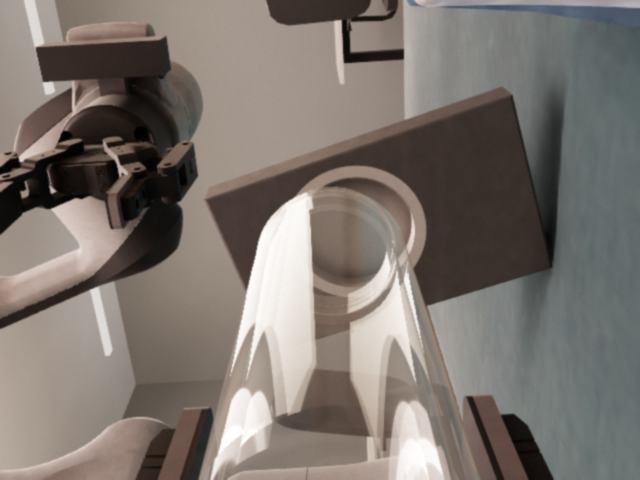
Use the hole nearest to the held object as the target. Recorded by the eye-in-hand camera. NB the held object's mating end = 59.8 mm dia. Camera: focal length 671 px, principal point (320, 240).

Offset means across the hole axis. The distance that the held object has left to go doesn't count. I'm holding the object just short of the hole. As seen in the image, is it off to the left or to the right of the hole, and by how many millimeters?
To the left, 12.0 mm
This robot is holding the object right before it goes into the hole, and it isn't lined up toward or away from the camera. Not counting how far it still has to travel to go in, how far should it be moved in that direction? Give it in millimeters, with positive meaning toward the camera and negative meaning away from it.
-5.1 mm
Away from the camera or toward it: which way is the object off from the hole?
toward
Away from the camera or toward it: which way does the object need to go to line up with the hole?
away
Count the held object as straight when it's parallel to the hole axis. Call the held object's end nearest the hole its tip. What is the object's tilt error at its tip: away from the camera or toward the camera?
The tip is off by 3.5° away from the camera.
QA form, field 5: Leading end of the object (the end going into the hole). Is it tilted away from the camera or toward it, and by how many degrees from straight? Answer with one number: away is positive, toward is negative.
3.5°
